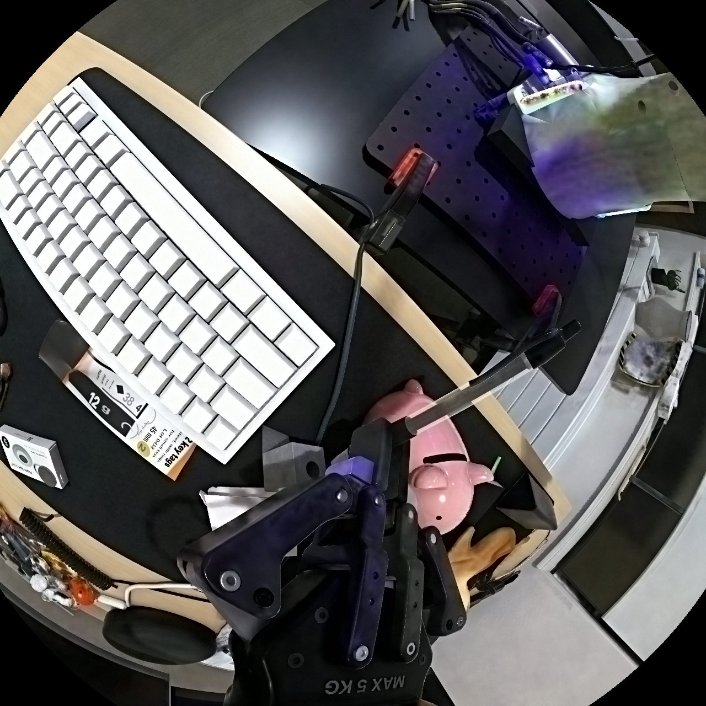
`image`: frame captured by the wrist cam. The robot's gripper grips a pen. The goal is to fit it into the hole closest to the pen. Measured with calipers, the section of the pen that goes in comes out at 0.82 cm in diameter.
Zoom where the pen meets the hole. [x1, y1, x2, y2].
[260, 400, 360, 500]
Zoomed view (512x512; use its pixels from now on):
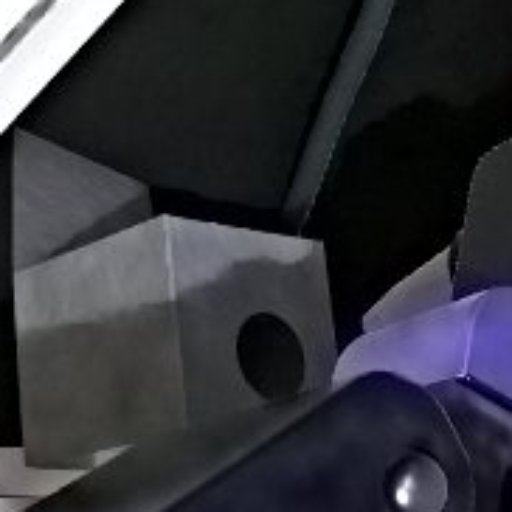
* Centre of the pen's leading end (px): [373, 327]
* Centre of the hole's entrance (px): [271, 356]
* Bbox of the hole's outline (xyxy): [236, 312, 305, 401]
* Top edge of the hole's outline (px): [257, 312]
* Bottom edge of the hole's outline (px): [285, 400]
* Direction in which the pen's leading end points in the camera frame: [-0.71, 0.53, 0.47]
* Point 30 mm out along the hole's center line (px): [464, 296]
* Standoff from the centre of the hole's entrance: 15 mm
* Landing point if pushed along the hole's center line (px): [285, 354]

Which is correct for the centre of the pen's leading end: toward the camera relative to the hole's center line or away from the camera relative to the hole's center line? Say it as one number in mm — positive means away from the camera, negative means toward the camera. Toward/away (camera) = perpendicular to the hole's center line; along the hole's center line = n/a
2

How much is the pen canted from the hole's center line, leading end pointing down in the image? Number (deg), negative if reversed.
5

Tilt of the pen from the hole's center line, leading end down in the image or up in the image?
Down

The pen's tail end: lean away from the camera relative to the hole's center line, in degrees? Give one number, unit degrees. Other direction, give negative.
-2
